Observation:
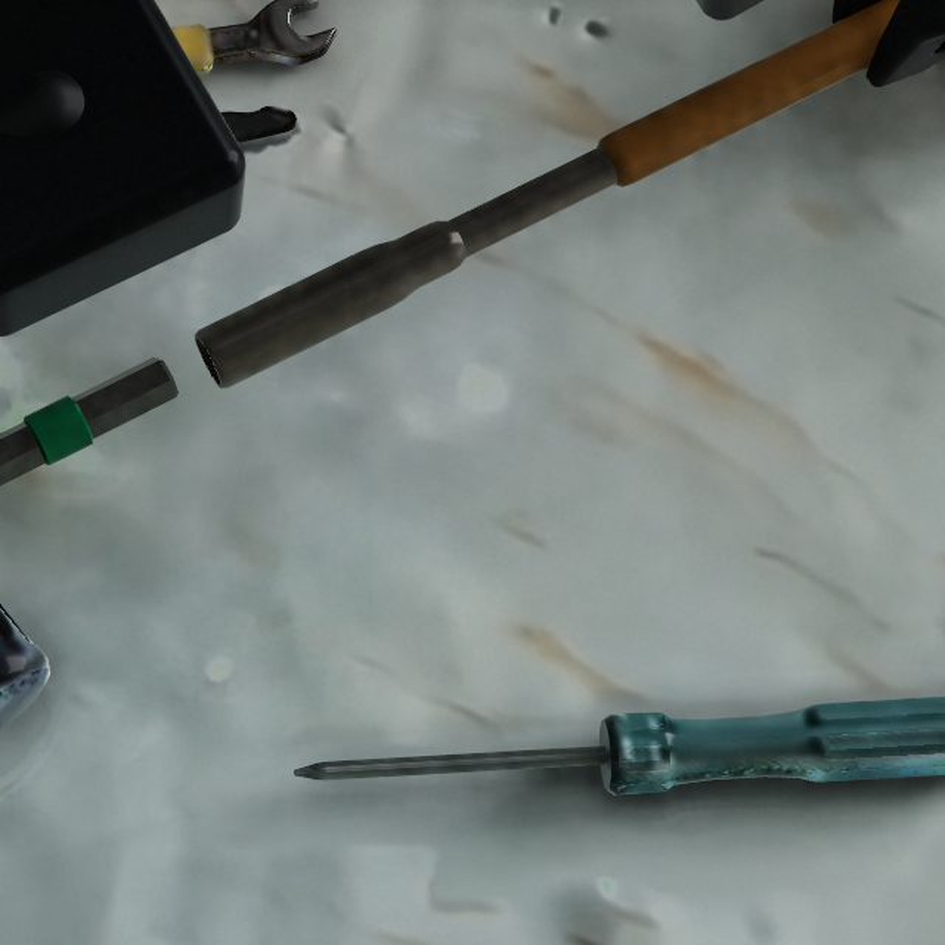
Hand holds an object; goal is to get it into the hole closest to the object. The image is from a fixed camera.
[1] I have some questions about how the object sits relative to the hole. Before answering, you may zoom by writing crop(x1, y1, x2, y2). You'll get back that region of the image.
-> crop(0, 250, 250, 500)
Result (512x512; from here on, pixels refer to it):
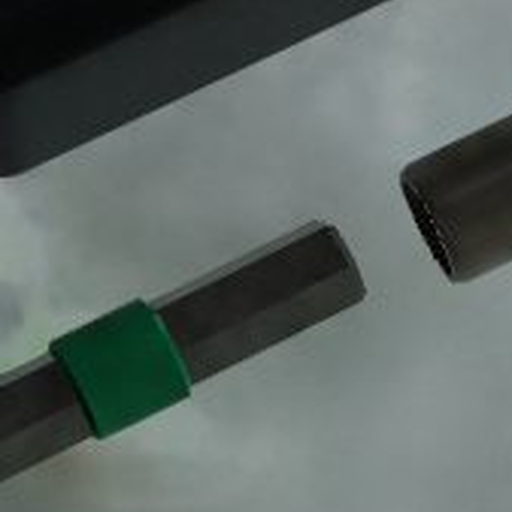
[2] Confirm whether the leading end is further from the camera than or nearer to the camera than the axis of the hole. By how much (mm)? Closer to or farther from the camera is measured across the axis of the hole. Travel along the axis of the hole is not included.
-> further, 5.8 mm
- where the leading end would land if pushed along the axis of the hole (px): (415, 222)
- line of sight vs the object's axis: 81.9°
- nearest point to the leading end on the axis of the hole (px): (357, 262)
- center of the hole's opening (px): (427, 228)
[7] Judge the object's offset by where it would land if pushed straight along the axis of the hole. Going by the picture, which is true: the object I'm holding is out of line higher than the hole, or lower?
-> higher
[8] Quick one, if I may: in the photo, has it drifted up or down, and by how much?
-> Up, 1.0 mm
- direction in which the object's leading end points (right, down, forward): [0.86, -0.45, 0.23]
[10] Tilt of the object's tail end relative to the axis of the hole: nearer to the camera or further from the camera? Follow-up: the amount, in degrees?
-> nearer, 1.4°
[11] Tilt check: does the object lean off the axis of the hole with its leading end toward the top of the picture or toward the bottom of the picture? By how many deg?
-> up, 0.4°
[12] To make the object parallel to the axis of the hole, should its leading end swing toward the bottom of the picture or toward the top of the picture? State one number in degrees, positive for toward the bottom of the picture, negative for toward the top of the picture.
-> +0.4
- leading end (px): (346, 256)
